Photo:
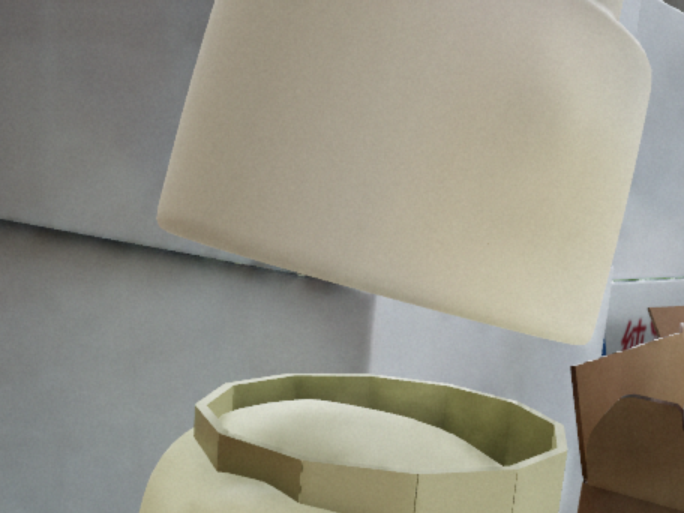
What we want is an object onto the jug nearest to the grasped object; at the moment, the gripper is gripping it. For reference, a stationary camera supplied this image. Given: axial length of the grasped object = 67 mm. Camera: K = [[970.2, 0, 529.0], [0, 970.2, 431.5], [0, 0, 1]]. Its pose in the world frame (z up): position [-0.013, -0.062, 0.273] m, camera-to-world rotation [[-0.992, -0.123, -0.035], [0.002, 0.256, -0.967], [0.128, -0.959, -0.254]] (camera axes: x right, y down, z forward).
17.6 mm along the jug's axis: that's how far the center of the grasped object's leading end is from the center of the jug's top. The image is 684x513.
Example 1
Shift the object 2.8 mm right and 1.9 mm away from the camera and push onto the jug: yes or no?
No. Tilt the object's back end 9° left and 6° towards the camera, pivoting on its leading end. Then make that move, and slide it straight on.

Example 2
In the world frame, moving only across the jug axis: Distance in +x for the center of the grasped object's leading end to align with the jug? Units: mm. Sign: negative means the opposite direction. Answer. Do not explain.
-2.5

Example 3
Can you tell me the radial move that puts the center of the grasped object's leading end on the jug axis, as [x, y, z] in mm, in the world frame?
[-2.5, -2.2, 0.0]

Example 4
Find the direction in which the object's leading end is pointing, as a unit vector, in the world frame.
[0.15, 0.13, -0.98]

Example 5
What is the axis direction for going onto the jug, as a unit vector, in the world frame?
[0.00, 0.00, -1.00]

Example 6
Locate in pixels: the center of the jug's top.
(389, 415)

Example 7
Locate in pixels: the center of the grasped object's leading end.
(380, 290)

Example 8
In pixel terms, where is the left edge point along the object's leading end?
(159, 228)

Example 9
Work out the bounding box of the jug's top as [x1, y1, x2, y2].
[198, 373, 567, 473]

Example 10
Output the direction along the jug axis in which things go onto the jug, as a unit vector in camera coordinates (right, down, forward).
[-0.13, 0.96, 0.25]

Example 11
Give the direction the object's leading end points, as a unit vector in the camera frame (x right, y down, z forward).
[-0.27, 0.96, 0.12]

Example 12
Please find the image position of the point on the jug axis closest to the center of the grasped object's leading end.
(401, 290)

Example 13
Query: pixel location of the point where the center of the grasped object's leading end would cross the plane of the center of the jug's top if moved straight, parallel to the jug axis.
(368, 417)

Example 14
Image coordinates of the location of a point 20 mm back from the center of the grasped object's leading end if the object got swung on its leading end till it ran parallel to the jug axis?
(394, 134)
